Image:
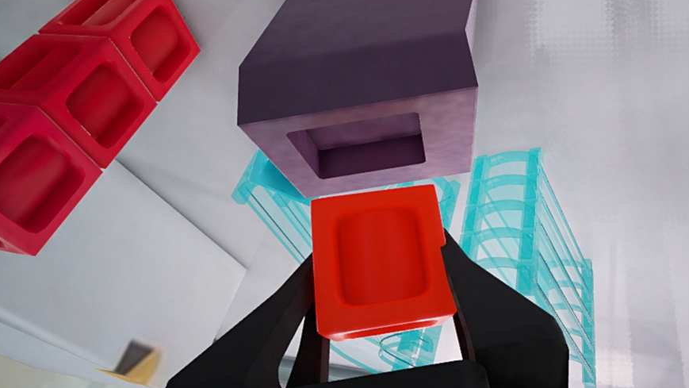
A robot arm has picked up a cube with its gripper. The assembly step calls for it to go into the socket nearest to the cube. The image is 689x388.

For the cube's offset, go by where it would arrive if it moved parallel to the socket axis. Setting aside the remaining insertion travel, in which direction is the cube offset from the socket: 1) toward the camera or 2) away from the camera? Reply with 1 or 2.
2
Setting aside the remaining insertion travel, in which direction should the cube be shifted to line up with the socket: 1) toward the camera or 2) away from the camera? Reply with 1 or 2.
1
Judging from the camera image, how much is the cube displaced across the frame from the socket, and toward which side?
2.2 mm toward the right
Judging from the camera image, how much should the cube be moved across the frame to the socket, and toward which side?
2.2 mm toward the left
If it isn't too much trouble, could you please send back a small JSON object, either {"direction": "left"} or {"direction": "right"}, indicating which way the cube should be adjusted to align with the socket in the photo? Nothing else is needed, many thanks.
{"direction": "left"}
